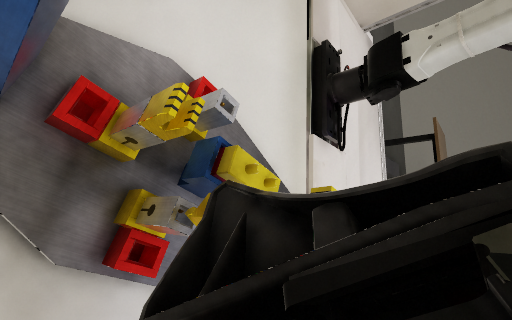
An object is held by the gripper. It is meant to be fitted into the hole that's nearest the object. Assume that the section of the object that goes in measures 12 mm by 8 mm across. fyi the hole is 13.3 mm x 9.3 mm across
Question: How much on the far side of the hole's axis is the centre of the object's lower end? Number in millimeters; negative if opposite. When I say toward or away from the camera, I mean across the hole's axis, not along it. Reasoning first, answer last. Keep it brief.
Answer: Leading end at (191, 217), hole at (186, 216)
Gap along the axis ≈ 3.1 mm
Pushed straight in, it lands at (189, 217)
Its miss has a component of 3.0 px further from the camera
Scale that way ≈ 1.26 px/mm
Offset = 3.0 / 1.26 = 2.4 mm
Answer: 2.4

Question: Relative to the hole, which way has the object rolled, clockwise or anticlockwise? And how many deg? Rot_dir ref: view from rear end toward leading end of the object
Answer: clockwise, 21 deg

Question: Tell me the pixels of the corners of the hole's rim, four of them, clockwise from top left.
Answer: (180, 205), (196, 213), (191, 228), (174, 220)

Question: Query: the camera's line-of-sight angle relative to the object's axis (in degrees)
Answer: 35 deg

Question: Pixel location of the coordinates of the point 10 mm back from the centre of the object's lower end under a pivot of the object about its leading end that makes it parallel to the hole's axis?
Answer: (201, 217)
